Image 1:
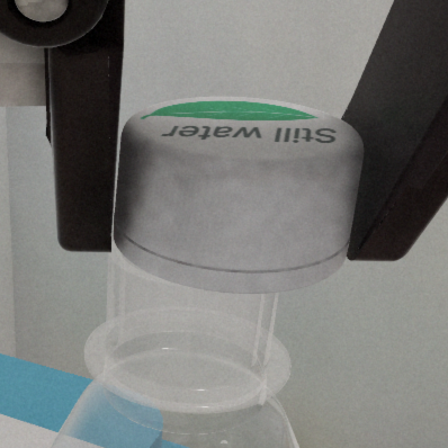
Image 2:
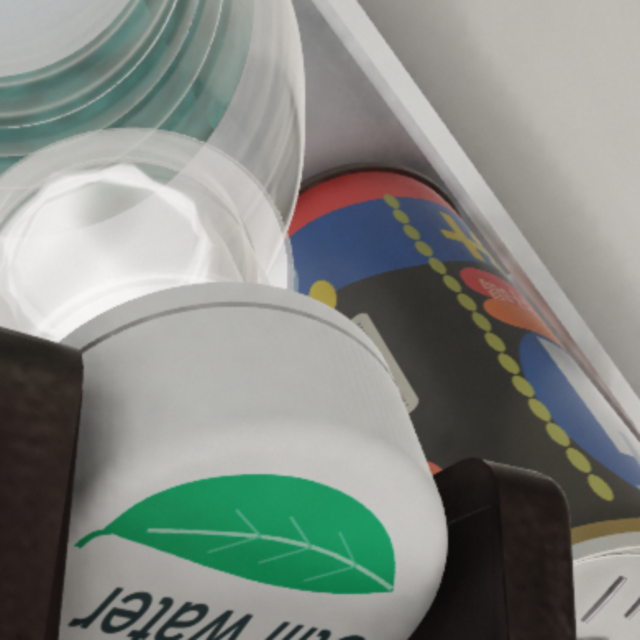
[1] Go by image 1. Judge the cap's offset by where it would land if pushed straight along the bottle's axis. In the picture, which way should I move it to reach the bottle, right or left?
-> left
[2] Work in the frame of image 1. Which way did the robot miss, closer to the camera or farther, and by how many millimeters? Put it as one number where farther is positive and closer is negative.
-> -1.1 mm
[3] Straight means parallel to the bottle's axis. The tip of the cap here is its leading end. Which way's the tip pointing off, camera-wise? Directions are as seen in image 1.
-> Away from the camera.
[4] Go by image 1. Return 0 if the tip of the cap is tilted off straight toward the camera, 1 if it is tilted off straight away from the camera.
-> 1
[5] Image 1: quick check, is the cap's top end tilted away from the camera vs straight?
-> no
